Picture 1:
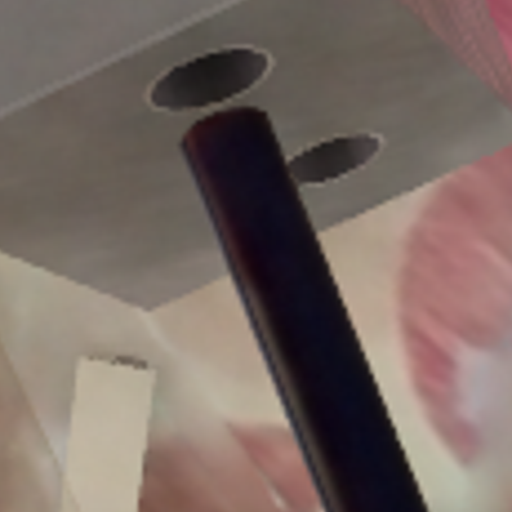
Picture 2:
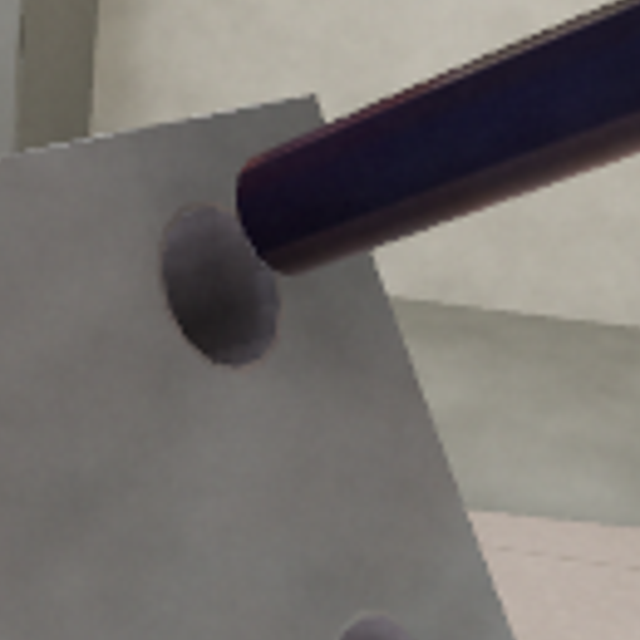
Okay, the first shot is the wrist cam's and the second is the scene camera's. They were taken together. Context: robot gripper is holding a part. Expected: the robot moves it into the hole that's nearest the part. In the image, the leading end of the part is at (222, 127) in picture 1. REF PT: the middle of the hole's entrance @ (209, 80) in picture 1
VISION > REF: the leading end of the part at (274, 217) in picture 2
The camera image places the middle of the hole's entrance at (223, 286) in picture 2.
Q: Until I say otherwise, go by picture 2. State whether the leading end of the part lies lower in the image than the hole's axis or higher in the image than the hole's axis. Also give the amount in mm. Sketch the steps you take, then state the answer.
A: Leading end at (274, 217), hole at (223, 286)
Gap along the axis ≈ 5.8 mm
Pushed straight in, it lands at (211, 241)
Its miss has a component of 46.2 px toward the top of the picture
Scale that way ≈ 14.91 px/mm
Offset = 46.2 / 14.91 = 3.1 mm
=> Higher, 3.1 mm
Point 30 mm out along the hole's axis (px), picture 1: (323, 385)
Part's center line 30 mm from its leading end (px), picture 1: (346, 435)
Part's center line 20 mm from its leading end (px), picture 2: (540, 111)
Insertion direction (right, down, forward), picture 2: [-0.83, 0.26, 0.49]
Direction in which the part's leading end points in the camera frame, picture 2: [-0.84, 0.29, 0.47]
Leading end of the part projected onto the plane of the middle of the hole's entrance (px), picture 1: (200, 68)
